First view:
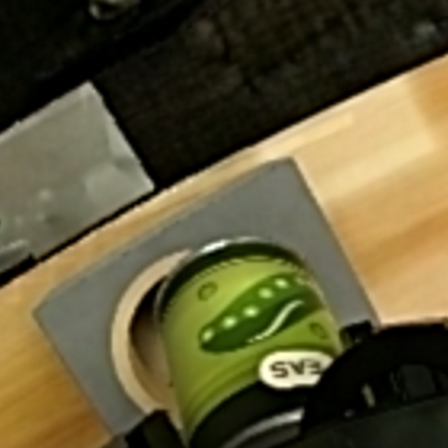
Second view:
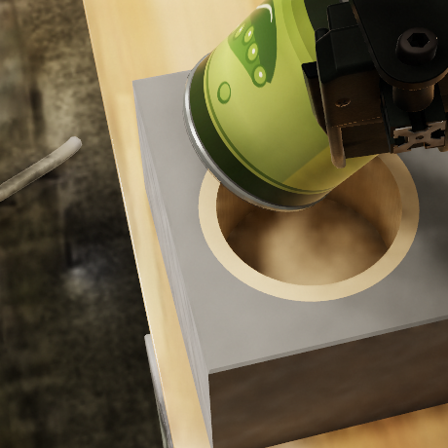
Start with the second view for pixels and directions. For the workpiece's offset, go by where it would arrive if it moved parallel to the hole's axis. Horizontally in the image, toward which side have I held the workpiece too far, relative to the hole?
The left.
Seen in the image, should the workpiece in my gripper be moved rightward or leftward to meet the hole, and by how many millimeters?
Rightward, 12.1 mm
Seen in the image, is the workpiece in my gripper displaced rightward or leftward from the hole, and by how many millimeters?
Leftward, 12.1 mm
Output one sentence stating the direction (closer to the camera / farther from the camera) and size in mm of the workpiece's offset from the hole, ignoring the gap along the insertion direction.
The workpiece is 10.0 mm farther from the camera.
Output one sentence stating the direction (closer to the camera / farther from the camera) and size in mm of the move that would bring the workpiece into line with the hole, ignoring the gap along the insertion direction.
Move it 10.0 mm closer to the camera.
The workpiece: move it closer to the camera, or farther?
Closer
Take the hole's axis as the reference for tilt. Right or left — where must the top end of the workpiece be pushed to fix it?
It must be pushed to the left.
